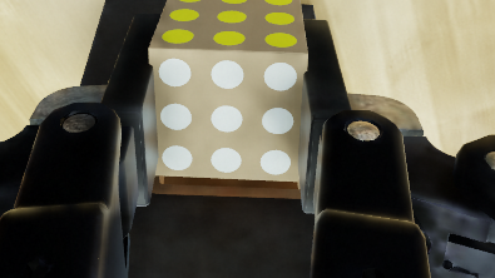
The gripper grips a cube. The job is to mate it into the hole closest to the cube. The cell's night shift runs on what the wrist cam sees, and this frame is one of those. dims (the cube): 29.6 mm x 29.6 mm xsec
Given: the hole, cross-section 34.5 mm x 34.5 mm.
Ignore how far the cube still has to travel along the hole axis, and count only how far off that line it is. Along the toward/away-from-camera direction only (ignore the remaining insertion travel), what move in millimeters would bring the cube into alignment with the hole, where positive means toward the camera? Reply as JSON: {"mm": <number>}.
{"mm": -8.5}
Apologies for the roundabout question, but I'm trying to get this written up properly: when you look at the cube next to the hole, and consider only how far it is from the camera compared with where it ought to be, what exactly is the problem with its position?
It's too close to the camera
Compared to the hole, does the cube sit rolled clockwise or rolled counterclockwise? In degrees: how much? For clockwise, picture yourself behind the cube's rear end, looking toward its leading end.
clockwise, 4°
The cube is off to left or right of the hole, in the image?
Left
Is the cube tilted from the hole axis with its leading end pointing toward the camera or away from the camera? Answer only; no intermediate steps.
toward
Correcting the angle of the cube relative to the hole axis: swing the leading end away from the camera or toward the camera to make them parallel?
away
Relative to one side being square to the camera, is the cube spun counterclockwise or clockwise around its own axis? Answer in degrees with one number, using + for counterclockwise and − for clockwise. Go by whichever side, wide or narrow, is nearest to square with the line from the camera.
-2
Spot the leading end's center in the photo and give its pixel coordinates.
(229, 136)
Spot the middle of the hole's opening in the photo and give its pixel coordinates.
(236, 129)
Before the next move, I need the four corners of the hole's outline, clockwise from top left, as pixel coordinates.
(170, 79), (299, 85), (316, 189), (158, 184)
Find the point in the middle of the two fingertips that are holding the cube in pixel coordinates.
(231, 53)
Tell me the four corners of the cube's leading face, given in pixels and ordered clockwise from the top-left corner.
(173, 98), (292, 103), (299, 183), (153, 176)
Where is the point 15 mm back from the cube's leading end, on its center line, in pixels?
(230, 78)
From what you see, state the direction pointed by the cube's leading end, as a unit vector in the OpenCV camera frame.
[-0.02, 0.92, 0.40]
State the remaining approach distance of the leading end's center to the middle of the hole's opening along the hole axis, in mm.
6.2 mm
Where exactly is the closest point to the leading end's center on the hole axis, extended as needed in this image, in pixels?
(238, 110)
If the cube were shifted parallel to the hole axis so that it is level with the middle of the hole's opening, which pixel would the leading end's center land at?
(227, 155)
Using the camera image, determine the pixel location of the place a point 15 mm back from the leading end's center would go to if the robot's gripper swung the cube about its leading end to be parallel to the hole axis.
(234, 86)
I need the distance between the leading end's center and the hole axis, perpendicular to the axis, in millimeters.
8.7 mm
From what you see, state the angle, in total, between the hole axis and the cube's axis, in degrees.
11°
